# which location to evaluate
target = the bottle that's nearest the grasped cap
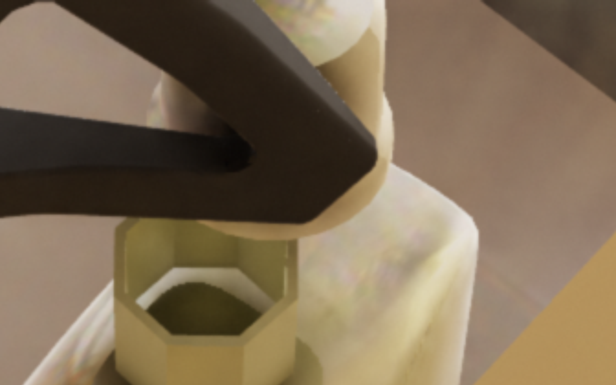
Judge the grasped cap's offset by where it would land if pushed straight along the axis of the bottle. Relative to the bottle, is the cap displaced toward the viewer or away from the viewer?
Away from the viewer
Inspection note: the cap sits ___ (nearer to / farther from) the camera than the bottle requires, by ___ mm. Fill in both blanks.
Farther from, 8.0 mm
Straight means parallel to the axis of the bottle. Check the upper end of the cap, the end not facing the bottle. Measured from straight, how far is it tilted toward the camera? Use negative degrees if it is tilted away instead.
-12°
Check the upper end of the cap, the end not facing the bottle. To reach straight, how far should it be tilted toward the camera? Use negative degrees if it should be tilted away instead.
12°
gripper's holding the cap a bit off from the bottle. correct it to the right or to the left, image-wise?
to the left
